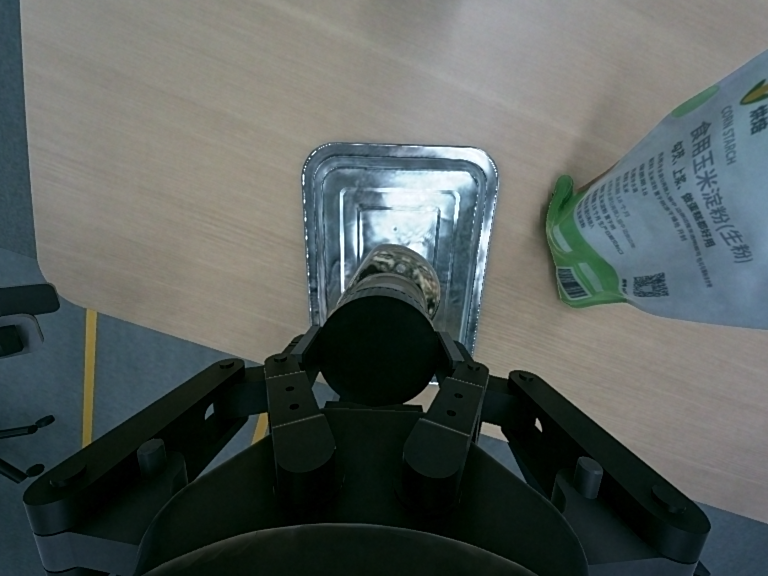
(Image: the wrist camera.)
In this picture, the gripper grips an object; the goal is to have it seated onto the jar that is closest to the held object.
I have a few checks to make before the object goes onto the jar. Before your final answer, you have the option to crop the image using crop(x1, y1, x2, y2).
crop(270, 220, 490, 440)
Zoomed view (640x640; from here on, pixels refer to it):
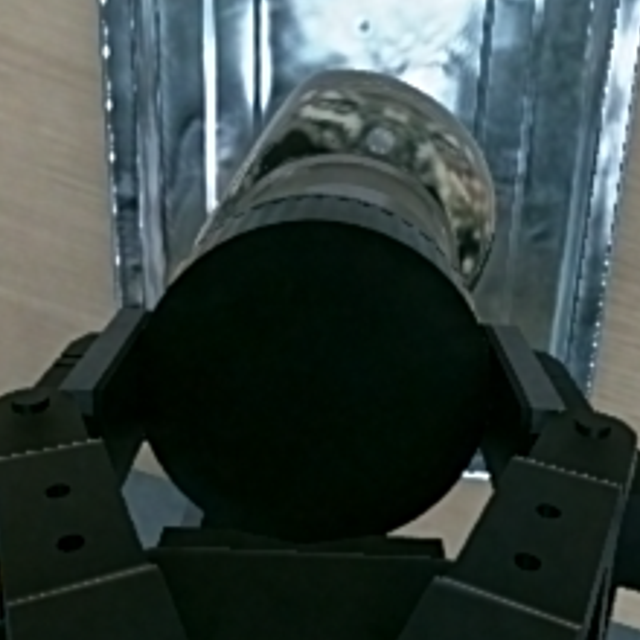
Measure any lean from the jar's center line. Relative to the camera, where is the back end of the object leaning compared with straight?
Toward the camera
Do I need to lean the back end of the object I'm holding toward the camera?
No.
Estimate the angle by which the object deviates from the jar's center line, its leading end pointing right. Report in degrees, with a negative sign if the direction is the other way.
-1
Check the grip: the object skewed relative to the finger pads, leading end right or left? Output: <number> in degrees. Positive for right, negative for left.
0
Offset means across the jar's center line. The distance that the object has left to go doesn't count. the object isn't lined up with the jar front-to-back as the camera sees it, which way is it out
forward, toward the camera
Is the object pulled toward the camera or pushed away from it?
pulled
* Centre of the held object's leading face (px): (317,348)
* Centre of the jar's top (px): (336,293)
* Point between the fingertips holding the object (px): (317,366)
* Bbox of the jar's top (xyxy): [221, 183, 451, 394]
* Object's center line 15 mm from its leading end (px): (315,382)
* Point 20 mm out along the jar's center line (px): (334,332)
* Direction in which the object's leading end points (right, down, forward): [0.01, -0.22, 0.97]
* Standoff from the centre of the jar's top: 33.6 mm
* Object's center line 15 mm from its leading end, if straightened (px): (313,388)
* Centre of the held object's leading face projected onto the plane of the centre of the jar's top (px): (323,279)
